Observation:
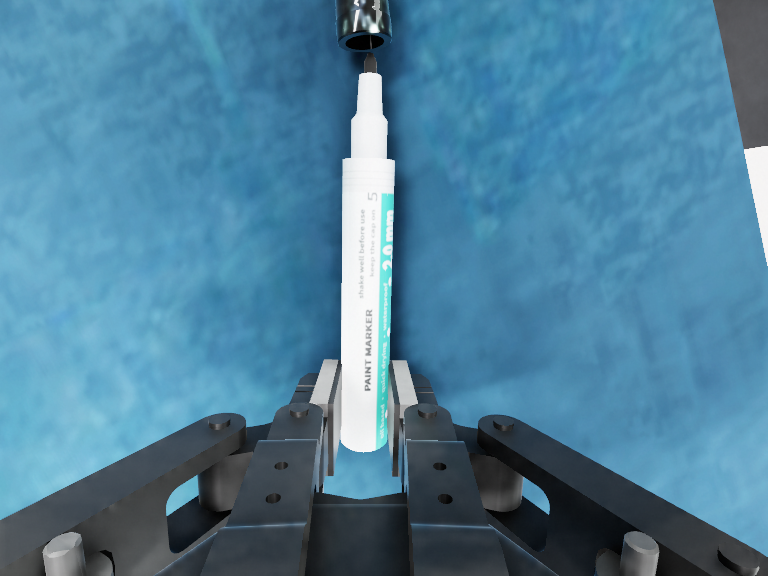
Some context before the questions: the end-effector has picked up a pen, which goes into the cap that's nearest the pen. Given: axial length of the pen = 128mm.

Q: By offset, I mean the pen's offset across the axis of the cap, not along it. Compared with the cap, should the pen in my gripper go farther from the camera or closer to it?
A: It should go closer to the camera.

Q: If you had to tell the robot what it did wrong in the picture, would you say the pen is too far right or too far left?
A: I'd say it's too far right.

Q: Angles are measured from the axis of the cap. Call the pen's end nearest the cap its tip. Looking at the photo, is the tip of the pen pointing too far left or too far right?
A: It's pointing too far right.

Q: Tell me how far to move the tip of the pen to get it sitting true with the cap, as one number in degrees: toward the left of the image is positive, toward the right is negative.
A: 6°
